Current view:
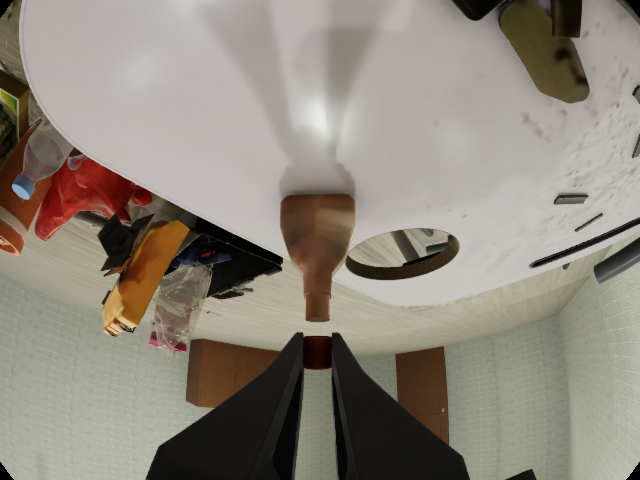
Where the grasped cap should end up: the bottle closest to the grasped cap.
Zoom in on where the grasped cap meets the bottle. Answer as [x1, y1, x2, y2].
[260, 310, 360, 410]
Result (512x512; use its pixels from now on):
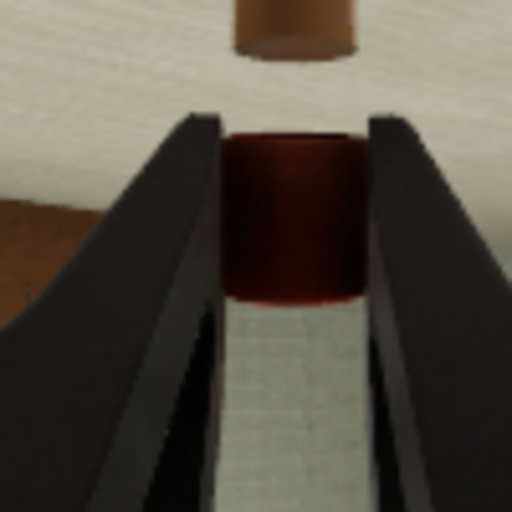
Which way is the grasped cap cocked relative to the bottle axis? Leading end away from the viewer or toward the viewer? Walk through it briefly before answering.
If it were straight, the grasped cap would be seen about 81° from end-on
It's seen about 93° from end-on
Its back end leans 93 - 81 = 12° away from the viewer, so its leading end points toward the viewer
Final answer: toward
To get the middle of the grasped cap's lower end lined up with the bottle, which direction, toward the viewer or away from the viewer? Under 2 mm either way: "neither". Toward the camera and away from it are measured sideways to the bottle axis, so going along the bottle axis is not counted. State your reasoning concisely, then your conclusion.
Leading end at (295, 135), bottle at (295, 50)
Gap along the axis ≈ 4.9 mm
Pushed straight on, it lands at (295, 76)
Its miss has a component of 25.6 px away from the viewer
Scale that way ≈ 2.62 px/mm
Offset = 25.6 / 2.62 = 9.8 mm
Final answer: toward
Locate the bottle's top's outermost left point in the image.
(231, 50)
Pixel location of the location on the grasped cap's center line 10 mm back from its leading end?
(294, 257)
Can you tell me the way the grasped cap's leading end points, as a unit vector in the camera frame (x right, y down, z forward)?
[0.00, -0.95, 0.31]
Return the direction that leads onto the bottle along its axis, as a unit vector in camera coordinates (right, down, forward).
[0.00, -0.87, 0.49]
